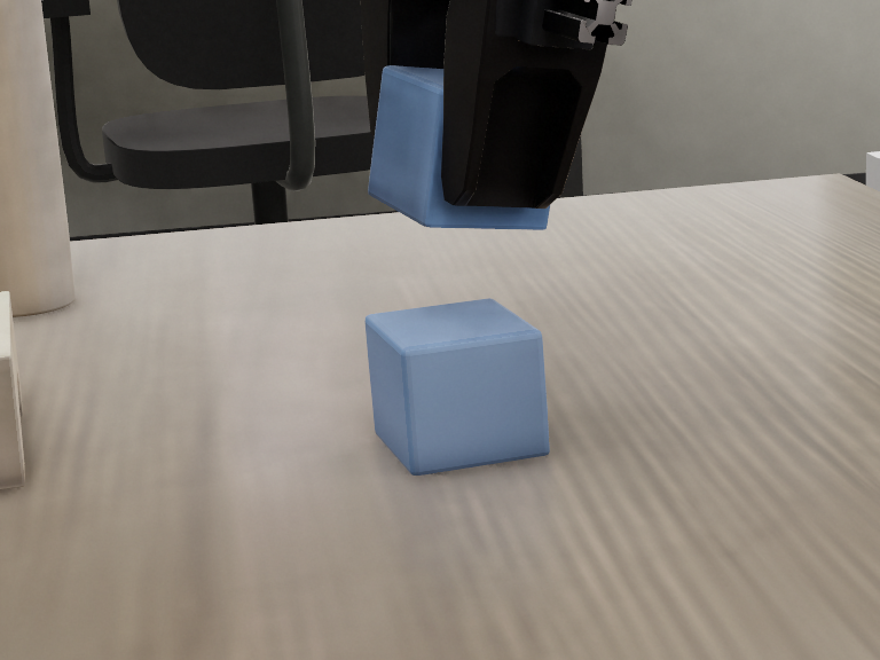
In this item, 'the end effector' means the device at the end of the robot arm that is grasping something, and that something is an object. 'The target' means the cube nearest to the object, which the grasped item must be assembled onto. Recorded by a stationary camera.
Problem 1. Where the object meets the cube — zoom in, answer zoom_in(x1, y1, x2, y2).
zoom_in(290, 90, 660, 460)
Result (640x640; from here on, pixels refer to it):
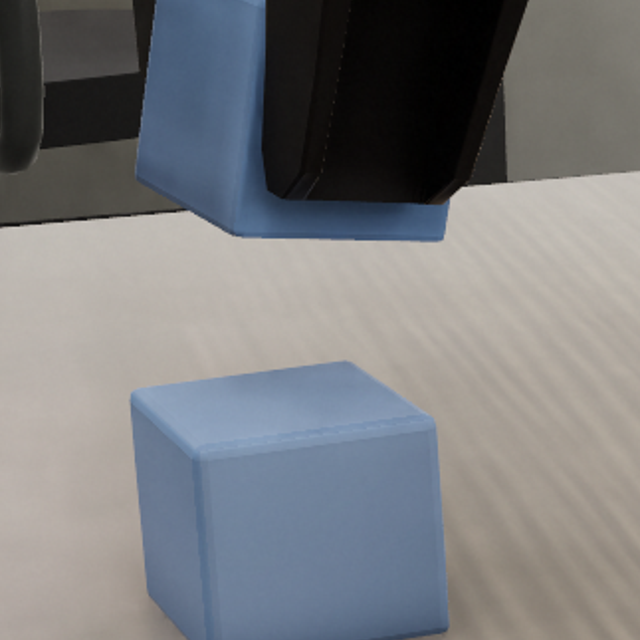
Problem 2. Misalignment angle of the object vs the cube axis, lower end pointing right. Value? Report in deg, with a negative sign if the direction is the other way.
-11
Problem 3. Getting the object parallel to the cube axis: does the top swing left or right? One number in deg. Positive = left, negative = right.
11
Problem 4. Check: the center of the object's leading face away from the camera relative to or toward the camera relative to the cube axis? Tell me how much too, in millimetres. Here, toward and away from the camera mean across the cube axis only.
15.2 mm away
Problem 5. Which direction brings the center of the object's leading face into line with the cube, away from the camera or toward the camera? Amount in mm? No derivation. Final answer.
15.2 mm toward
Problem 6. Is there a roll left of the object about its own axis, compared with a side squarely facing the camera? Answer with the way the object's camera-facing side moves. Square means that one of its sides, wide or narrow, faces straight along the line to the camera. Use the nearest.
no
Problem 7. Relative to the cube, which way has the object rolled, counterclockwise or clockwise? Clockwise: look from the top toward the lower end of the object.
counterclockwise
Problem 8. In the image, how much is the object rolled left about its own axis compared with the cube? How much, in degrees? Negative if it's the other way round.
-9
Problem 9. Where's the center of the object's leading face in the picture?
(286, 209)
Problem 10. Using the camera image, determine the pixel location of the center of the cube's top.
(277, 399)
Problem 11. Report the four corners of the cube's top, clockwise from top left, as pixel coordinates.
(125, 386), (354, 356), (438, 414), (192, 448)
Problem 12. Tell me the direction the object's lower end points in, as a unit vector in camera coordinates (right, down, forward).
[-0.13, 0.95, 0.27]
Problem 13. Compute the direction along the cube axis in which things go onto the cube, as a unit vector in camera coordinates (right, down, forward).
[0.06, 0.96, 0.27]
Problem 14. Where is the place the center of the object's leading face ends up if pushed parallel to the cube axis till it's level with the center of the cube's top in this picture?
(295, 365)
